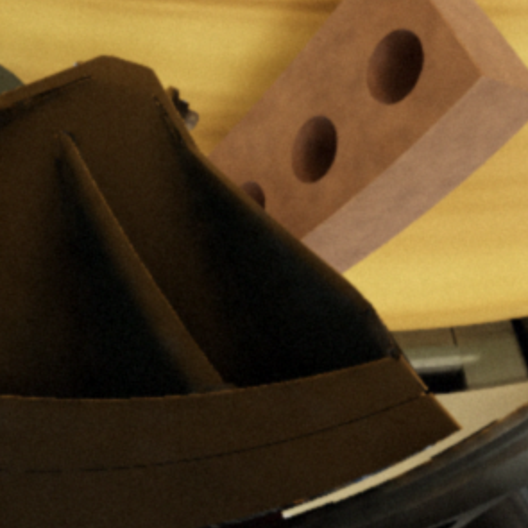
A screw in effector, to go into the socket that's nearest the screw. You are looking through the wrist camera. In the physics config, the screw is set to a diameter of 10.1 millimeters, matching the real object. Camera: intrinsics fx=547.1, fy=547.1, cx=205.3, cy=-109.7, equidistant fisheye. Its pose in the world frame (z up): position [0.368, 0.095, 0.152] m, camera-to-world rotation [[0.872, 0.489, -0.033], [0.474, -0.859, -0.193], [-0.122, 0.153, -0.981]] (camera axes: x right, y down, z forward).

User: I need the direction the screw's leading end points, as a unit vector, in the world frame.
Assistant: [0.98, -0.02, -0.19]

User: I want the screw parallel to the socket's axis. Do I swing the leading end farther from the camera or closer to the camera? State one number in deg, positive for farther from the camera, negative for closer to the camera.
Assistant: 7

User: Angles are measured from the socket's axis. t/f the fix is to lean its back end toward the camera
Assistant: true

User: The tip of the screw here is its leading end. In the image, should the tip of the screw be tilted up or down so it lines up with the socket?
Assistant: up

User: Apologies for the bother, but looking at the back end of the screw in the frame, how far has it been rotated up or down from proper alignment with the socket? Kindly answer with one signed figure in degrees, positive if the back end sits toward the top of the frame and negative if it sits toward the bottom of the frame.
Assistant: +7°

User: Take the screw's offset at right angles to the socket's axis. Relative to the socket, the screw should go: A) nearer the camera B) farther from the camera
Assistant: A

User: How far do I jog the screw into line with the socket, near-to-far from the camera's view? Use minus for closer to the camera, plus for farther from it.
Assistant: -5.4 mm

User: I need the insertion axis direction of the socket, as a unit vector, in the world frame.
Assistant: [0.94, 0.00, -0.35]

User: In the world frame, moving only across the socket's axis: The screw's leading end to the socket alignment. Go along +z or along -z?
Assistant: +z

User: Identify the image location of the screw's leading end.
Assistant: (195, 121)

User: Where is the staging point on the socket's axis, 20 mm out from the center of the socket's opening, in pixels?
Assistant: (238, 132)

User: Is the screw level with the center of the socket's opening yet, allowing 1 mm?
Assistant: no

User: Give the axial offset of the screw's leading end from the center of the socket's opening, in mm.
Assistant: 27.3 mm

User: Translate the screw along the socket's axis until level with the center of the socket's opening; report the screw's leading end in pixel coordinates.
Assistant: (298, 147)
